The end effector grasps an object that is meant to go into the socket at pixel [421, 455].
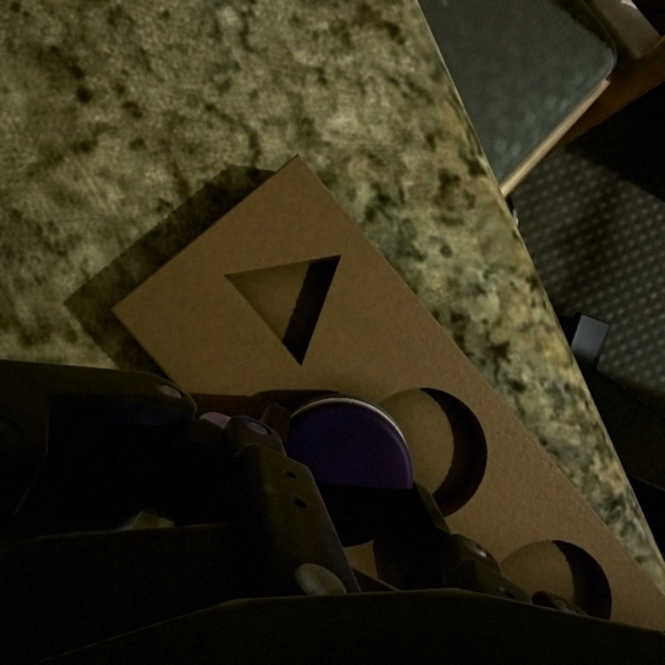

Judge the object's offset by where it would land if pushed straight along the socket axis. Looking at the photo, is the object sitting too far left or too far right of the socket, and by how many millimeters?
Too far left, 25.1 mm

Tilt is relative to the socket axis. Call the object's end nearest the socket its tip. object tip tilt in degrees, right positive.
4.3

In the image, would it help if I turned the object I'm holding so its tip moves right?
No

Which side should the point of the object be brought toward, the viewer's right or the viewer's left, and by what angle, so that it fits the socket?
The viewer's left, 4.3°

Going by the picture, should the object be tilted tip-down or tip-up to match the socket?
tip-down

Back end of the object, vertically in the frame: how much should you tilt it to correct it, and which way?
5.0°, up

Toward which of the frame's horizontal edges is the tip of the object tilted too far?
Toward the top edge
